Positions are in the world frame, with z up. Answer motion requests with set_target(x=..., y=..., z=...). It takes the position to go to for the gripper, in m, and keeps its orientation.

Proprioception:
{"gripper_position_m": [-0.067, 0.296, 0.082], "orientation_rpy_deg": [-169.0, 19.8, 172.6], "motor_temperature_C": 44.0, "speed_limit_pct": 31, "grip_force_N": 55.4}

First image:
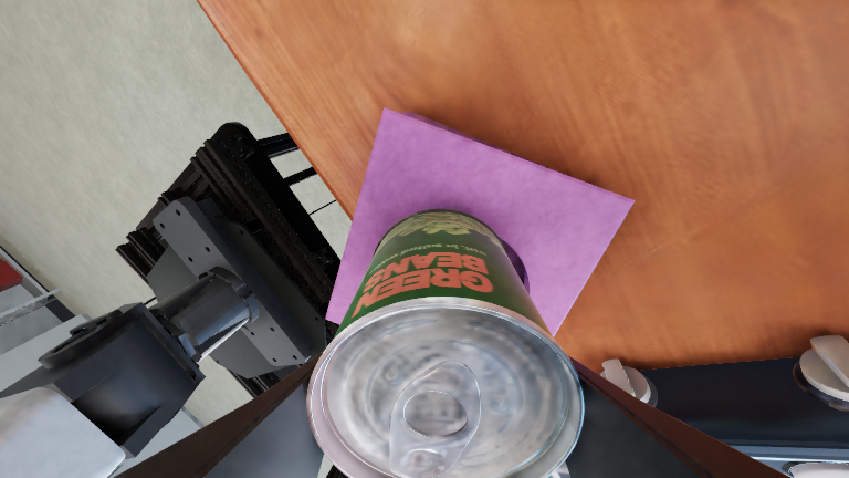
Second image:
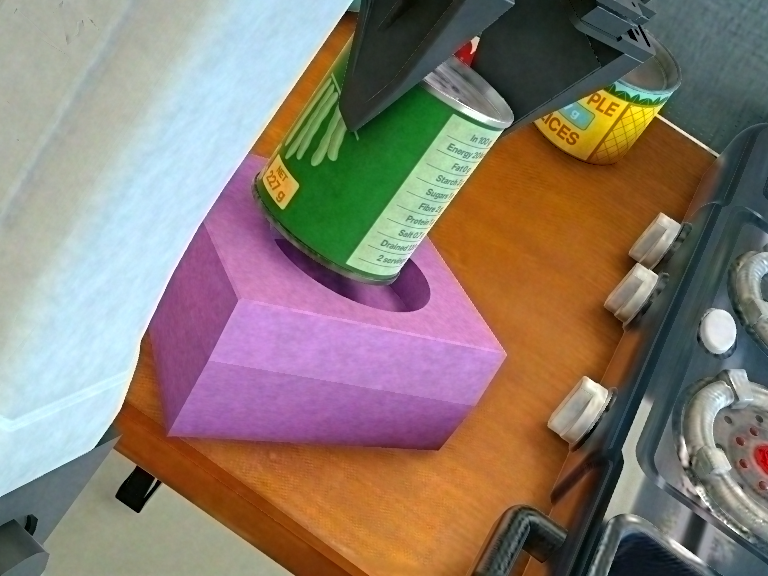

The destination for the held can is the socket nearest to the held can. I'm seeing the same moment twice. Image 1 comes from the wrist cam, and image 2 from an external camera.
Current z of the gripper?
0.082
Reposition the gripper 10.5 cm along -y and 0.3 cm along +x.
set_target(x=-0.064, y=0.191, z=0.082)
